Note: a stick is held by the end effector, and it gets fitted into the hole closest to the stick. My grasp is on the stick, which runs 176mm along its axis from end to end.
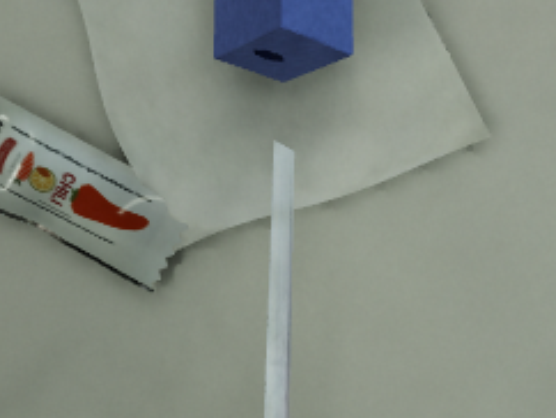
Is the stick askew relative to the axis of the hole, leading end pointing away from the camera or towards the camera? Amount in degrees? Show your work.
If it were straight, the stick would be seen about 74° from end-on
It's seen about 53° from end-on
Its back end leans 74 - 53 = 21° towards the camera, so its leading end points away from the camera
Answer: 21° away
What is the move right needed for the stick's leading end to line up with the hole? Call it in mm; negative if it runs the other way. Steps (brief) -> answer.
Leading end at (284, 146), hole at (268, 55)
Gap along the axis ≈ 30.4 mm
Pushed straight in, it lands at (284, 55)
Its miss has a component of 15.8 px right
Scale that way ≈ 3.09 px/mm
Offset = 15.8 / 3.09 = 5.1 mm
Answer: -5.1
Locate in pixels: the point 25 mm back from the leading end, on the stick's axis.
(282, 212)
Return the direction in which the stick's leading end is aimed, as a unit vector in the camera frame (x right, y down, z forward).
[-0.04, -0.88, 0.47]
